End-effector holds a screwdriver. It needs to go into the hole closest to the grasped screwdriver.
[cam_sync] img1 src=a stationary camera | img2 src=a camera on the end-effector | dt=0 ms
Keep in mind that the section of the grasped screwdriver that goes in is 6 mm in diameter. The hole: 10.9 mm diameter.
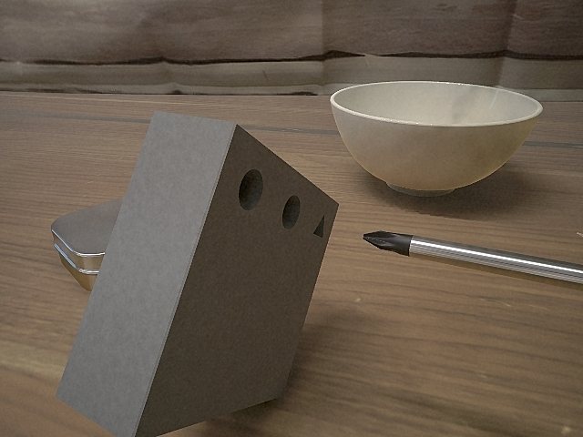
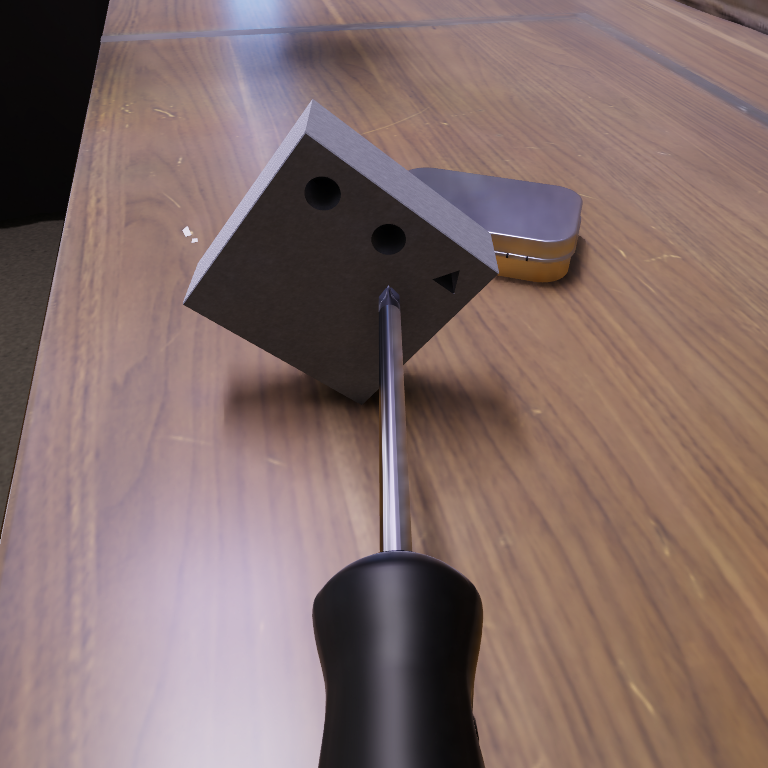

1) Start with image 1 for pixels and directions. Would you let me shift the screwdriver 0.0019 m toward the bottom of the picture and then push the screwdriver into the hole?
No. That move goes the wrong way. Swing the screwdriver's back end 3° toward the bottom of the picture, pivoting on its leading end. Move the screwdriver 0.0019 m toward the top of the picture. Then slide it straight in.
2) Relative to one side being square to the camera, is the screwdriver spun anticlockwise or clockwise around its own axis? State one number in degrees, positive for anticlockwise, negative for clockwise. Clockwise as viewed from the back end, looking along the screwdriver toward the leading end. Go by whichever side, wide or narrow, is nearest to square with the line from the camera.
-9
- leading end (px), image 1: (363, 236)
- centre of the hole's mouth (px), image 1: (291, 212)
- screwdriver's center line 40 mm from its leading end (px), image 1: (518, 266)
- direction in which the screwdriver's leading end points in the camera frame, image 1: [-0.86, -0.16, 0.48]
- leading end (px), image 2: (388, 288)
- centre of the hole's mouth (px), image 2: (388, 239)
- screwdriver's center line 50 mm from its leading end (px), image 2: (391, 396)
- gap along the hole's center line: 0.0239 m
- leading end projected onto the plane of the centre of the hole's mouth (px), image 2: (388, 245)
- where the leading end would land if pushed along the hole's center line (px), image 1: (291, 218)
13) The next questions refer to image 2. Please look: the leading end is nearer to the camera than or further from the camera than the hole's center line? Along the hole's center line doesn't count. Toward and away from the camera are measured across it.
further
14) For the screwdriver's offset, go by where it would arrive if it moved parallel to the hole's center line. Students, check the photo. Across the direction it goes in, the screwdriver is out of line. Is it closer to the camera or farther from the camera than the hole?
Farther
